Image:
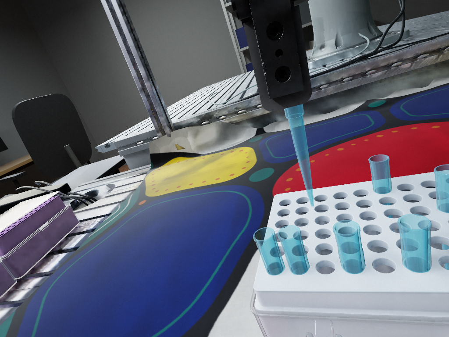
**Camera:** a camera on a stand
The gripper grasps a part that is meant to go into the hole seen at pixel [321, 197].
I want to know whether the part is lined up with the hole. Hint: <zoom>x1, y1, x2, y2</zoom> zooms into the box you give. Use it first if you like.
<zoom>280, 140, 380, 240</zoom>
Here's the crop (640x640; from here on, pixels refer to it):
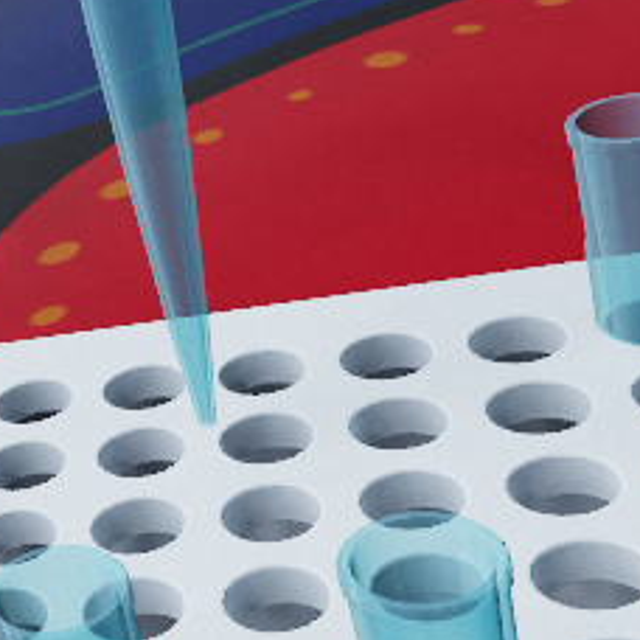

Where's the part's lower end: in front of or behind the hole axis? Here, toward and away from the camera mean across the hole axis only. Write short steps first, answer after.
Bottom at (207, 423), hole at (262, 370)
Gap along the axis ≈ 1.8 mm
Pushed straight in, it lands at (212, 439)
Its miss has a component of 59.4 px toward the viewer
Scale that way ≈ 6.17 px/mm
Offset = 59.4 / 6.17 = 9.6 mm
Final answer: in front

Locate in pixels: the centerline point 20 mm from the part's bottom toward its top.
(168, 219)

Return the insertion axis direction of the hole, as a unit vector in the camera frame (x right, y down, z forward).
[0.32, 0.88, 0.34]

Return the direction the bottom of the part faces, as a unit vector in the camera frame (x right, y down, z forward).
[0.28, 0.89, 0.35]
